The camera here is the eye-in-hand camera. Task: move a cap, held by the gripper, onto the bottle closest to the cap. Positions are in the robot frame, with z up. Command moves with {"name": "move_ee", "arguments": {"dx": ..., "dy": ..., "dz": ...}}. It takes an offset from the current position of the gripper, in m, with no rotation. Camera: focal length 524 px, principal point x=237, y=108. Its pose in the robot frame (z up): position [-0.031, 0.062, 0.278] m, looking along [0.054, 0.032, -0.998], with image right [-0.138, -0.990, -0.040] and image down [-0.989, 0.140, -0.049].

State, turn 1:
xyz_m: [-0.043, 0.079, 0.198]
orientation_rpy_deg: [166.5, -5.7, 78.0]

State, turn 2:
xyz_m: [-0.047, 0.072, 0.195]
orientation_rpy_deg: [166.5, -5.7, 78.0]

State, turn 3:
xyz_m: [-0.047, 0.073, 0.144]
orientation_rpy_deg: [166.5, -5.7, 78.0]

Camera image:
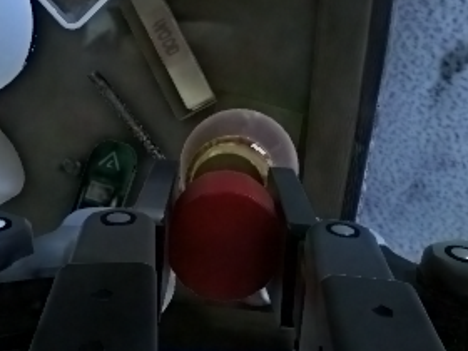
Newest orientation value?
[166.5, -5.7, 78.0]
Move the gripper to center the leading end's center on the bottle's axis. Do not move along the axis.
{"name": "move_ee", "arguments": {"dx": 0.006, "dy": -0.001, "dz": 0.000}}
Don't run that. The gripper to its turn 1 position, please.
{"name": "move_ee", "arguments": {"dx": 0.004, "dy": 0.006, "dz": 0.054}}
